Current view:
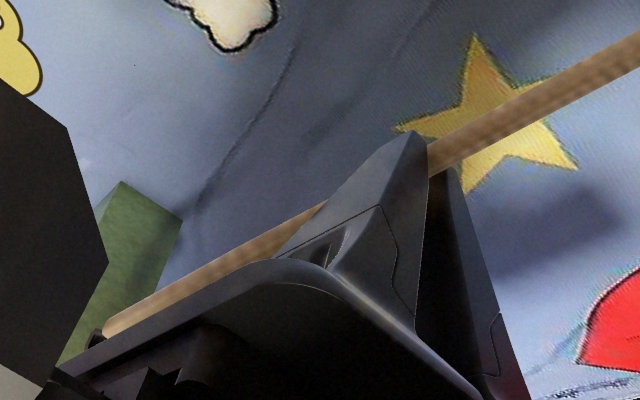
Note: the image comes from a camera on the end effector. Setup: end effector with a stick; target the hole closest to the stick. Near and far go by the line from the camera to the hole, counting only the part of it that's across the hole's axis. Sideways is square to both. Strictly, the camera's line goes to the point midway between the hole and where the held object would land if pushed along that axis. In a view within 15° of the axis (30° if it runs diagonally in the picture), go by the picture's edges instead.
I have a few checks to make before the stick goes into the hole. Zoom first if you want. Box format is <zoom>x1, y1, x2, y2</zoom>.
<zoom>60, 270, 170, 380</zoom>
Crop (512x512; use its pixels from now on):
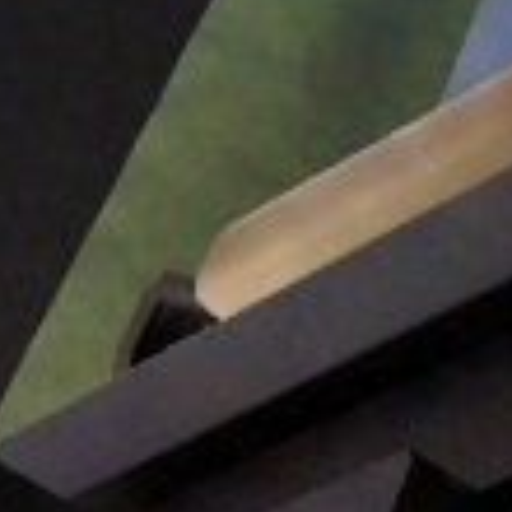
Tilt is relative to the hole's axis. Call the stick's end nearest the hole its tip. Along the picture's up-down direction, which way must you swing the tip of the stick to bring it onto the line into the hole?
Downward
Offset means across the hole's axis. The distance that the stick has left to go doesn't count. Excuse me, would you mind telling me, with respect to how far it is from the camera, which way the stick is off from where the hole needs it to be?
Too far from the camera
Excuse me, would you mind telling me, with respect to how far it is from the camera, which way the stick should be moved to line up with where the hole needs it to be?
Nearer the camera
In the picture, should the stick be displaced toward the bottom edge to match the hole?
Yes
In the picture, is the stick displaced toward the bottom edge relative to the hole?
No
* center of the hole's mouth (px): (200, 362)
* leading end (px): (239, 285)
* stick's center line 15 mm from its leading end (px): (357, 222)
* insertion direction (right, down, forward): [-0.64, 0.47, 0.61]
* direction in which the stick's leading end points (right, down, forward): [-0.67, 0.38, 0.64]
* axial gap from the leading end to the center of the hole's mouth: 4.6 mm
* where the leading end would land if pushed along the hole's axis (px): (206, 310)
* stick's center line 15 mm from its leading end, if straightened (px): (349, 198)
